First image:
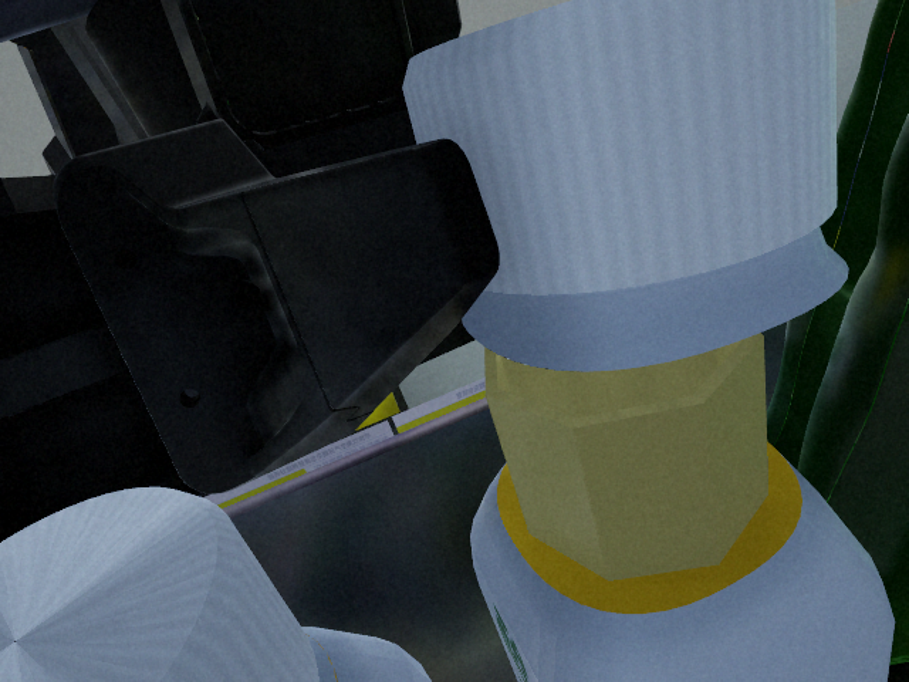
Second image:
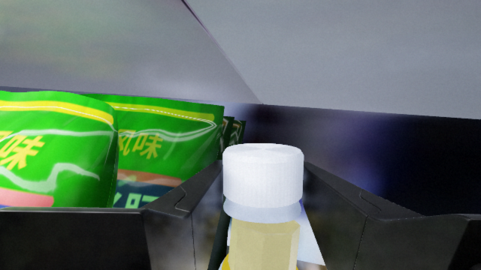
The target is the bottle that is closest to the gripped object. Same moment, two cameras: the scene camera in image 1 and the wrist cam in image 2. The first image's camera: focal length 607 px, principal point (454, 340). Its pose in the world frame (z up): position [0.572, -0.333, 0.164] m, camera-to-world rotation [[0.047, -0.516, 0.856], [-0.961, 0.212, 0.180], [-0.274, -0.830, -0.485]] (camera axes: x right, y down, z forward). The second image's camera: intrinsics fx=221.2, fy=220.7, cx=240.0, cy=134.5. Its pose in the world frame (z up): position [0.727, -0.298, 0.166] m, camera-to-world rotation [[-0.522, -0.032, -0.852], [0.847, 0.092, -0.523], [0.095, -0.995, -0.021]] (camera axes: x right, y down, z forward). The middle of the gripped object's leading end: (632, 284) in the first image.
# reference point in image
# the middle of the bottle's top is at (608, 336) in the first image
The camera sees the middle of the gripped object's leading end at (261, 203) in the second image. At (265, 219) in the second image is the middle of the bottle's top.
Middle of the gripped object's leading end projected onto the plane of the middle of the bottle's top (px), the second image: (260, 217)

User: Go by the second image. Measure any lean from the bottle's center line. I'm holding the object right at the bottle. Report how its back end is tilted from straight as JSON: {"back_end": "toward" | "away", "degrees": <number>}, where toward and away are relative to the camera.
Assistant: {"back_end": "toward", "degrees": 7}

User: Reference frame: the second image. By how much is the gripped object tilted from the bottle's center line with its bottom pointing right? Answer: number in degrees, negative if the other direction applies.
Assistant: 4

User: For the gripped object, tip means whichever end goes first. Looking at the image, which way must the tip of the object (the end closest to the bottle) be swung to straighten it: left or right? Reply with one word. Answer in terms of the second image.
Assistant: left

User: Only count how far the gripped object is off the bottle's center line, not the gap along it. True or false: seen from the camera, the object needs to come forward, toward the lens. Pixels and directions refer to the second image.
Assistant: True

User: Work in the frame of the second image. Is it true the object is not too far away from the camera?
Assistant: No
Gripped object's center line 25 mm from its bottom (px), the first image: (596, 27)
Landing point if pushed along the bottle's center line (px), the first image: (640, 336)
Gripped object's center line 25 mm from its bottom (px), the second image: (262, 152)
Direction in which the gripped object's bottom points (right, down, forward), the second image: [0.00, 0.99, 0.12]
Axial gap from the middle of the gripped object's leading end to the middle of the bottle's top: 7 mm
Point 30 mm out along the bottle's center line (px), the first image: (558, 58)
